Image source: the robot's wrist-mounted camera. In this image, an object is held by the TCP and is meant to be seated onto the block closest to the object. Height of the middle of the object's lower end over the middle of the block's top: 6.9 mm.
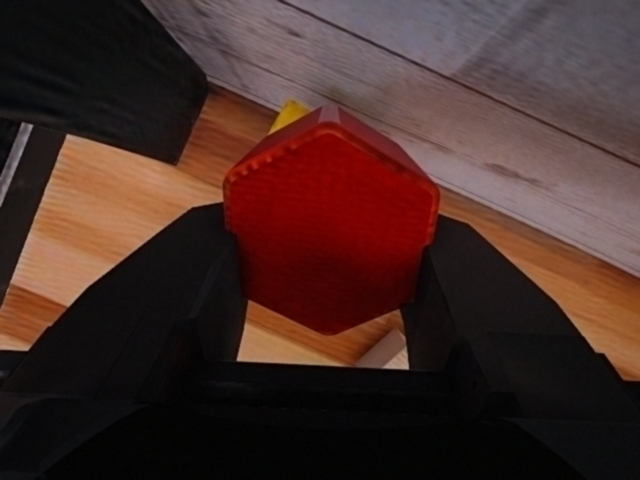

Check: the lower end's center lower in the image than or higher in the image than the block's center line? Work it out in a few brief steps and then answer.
Lower end at [329, 183], block at [305, 165]
Gap along the axis ≈ 6.9 mm
Pushed straight on, it lands at [328, 184]
Its miss has a component of 19.1 px down in the image
Scale that way ≈ 3.43 px/mm
Offset = 19.1 / 3.43 = 5.6 mm
Answer: Lower

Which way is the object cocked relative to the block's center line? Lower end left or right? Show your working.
Lower end at [329, 183]
30 mm back along its center line: [328, 222]
If it were straight, that would be at [333, 176]
The difference has a component of 4.4 px left
At about 4.93 px/mm, that's 4.4 / 4.93 = 0.9 mm
Its tail end leans asin(0.9 / 30) = 2° that way, so its lower end points right
Answer: Right

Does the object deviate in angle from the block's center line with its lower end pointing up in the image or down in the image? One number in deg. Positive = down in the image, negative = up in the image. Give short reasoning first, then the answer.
Lower end at [329, 183]
30 mm back along its center line: [328, 222]
If it were straight, that would be at [333, 176]
The difference has a component of 45.9 px down in the image
At about 4.96 px/mm, that's 45.9 / 4.96 = 9.3 mm
Its tail end leans asin(9.3 / 30) = 18° that way, so its lower end points up in the image
Answer: -18

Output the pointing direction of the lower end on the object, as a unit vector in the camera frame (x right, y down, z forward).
[0.03, -0.40, 0.92]

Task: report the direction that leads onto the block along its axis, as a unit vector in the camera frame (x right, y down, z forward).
[0.00, -0.10, 1.00]
